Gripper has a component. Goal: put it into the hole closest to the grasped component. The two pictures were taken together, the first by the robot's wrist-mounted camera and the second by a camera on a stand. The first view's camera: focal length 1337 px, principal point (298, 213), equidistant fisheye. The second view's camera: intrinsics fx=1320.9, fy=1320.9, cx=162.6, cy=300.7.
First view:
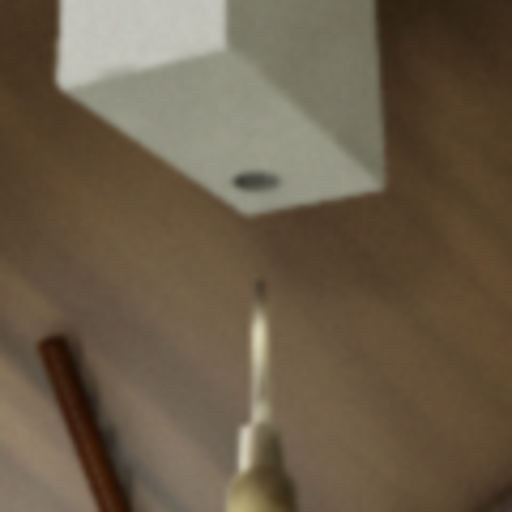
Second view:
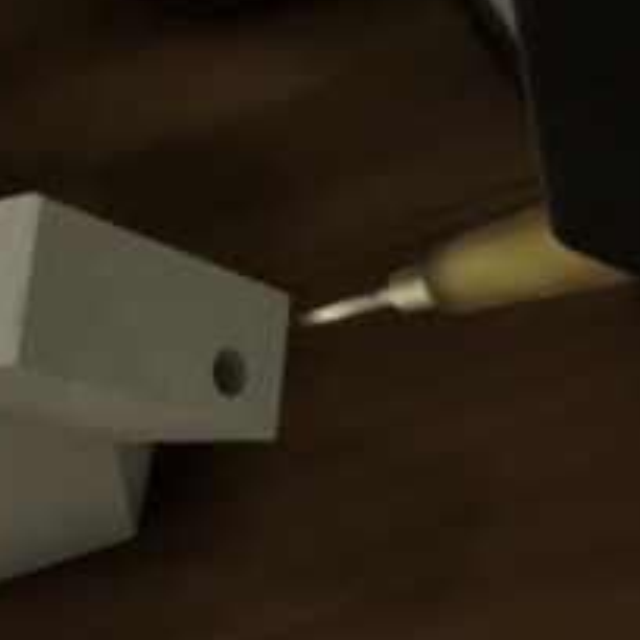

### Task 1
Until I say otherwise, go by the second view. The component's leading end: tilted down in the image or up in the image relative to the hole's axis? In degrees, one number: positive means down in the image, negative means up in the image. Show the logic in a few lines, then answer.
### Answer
Leading end at (287, 325)
30 mm back along its center line: (517, 259)
If it were straight, that would be at (553, 299)
The difference has a component of 42.3 px up in the image
At about 11.63 px/mm, that's 42.3 / 11.63 = 3.6 mm
Its tail end leans asin(3.6 / 30) = 7° that way, so its leading end points down in the image
Answer: 7
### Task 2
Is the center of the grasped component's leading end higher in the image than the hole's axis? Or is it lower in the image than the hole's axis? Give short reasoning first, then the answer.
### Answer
Leading end at (287, 325), hole at (229, 372)
Gap along the axis ≈ 13.2 mm
Pushed straight in, it lands at (195, 334)
Its miss has a component of 41.2 px up in the image
Scale that way ≈ 8.99 px/mm
Offset = 41.2 / 8.99 = 4.6 mm
Answer: Higher
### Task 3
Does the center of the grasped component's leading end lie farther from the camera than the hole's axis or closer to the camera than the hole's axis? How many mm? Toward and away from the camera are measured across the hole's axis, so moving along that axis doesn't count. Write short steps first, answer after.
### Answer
The second view: leading end at (287, 325), hole at (229, 372)
The first view: leading end at (260, 278), hole at (257, 181)
Let g be the gap along the axis, d the offset away from the second view's camera, and s the offset downward in the second view
s ≈ -4.6 mm
In the second view it looks 6.3 mm out along the axis: 0.74 g + 0.67 d + 0.01 s = 6.3
In the first view it looks 0.0 mm across the axis (right is positive): 0.66 d - 0.75 s = 0.0
Solving: g = 13.3 mm, d = -5.2 mm
Answer: Closer, 5.2 mm
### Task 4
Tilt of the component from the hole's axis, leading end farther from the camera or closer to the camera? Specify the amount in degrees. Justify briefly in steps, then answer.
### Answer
Leading end at (287, 325)
30 mm back along its center line: (517, 259)
If it were straight, that would be at (553, 299)
The difference has a component of 26.5 px closer to the camera
At about 5.91 px/mm, that's 26.5 / 5.91 = 4.5 mm
Its tail end leans asin(4.5 / 30) = 9° that way, so its leading end points farther from the camera
Answer: Farther, 9 deg
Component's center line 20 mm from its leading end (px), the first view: (263, 463)
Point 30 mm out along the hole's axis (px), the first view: (264, 453)
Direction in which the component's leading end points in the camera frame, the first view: [-0.03, -0.85, 0.52]
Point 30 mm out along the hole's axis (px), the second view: (459, 357)
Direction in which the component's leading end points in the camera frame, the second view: [-0.57, 0.20, 0.79]
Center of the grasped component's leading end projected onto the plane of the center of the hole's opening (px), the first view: (257, 157)
